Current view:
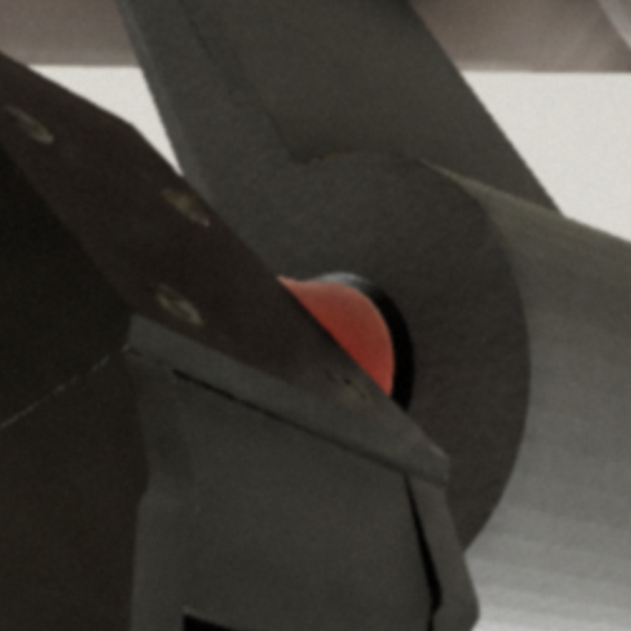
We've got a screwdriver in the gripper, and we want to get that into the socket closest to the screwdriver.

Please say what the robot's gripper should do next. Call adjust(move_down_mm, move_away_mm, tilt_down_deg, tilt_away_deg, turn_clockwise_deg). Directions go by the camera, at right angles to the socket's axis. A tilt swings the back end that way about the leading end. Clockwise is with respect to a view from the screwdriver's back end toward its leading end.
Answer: adjust(-0.5, 5.5, 5, 0, 0)
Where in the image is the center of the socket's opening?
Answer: [330, 373]
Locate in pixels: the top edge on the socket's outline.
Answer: [351, 273]
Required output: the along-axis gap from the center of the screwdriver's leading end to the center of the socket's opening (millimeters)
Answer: 8 mm
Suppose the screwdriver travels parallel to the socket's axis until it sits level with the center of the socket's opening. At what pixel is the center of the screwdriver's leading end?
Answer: [376, 390]
